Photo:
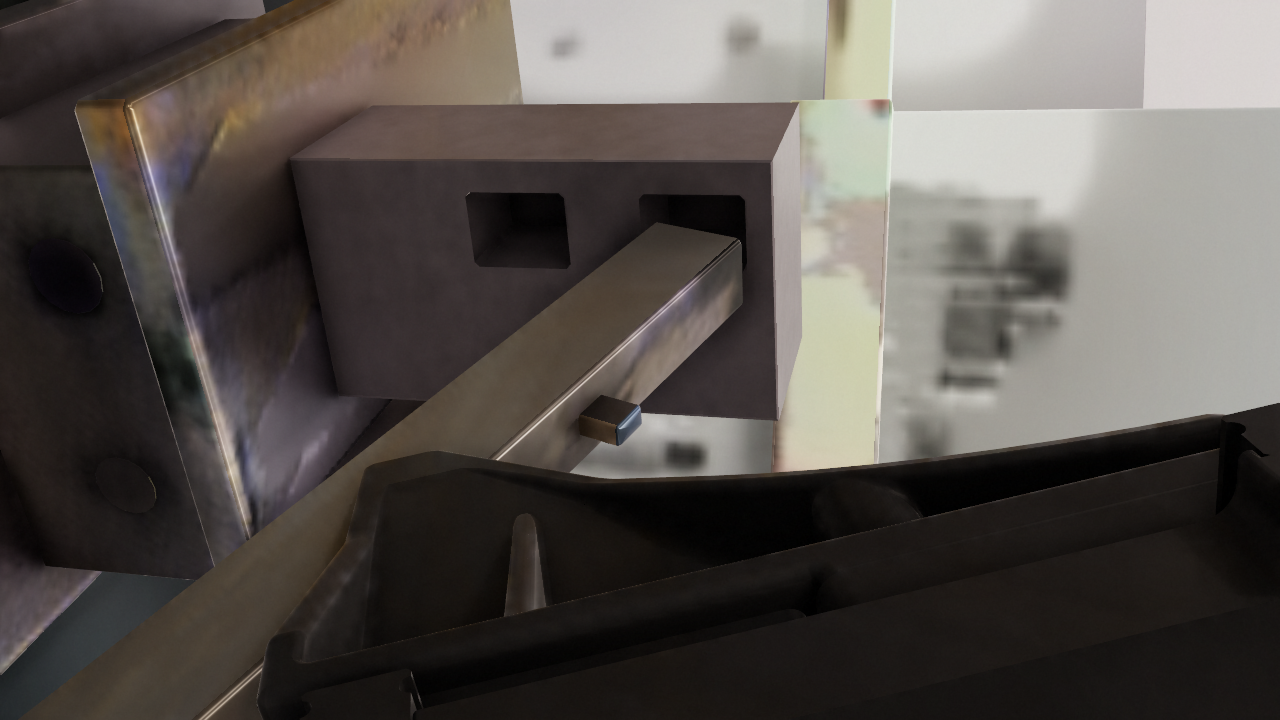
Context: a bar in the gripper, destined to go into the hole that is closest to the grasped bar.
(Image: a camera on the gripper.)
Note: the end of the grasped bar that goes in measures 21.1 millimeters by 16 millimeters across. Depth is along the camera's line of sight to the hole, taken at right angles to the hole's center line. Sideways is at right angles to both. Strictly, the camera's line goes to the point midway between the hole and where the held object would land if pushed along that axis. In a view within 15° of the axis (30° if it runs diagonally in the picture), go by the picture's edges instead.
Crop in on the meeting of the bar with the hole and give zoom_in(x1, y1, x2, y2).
zoom_in(560, 150, 870, 460)
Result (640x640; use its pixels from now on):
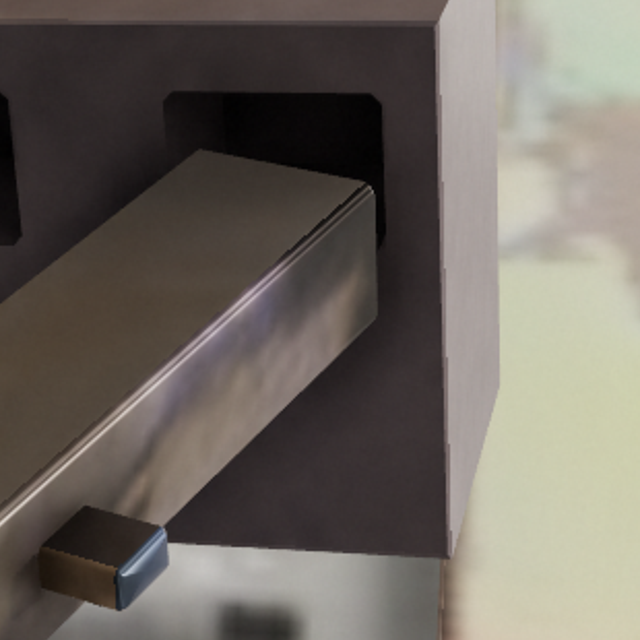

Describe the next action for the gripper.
Swing the bar's tail end 13 deg right and 12 deg towards the camera, pivoting on its leading end. Turn it 2 deg counterclockwise, as seen from its tail end. Shift the bar 4.0 mm left and 3.5 mm towards the camera. Then guide it straight in.

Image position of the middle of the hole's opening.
[274, 173]

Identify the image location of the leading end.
[288, 232]

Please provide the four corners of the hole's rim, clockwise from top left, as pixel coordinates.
[161, 91], [381, 93], [386, 255], [173, 250]

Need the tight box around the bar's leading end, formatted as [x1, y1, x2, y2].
[195, 143, 381, 321]

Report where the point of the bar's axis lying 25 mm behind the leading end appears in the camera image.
[164, 340]

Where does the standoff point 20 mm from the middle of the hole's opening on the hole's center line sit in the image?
[233, 249]

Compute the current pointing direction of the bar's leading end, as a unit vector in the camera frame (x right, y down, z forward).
[0.51, -0.47, 0.72]

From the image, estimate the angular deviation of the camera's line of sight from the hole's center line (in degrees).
24

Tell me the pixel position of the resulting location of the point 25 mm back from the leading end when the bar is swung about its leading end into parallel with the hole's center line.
[236, 334]

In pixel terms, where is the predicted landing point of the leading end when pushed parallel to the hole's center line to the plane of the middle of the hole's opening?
[294, 219]

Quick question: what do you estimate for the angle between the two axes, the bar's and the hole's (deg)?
18
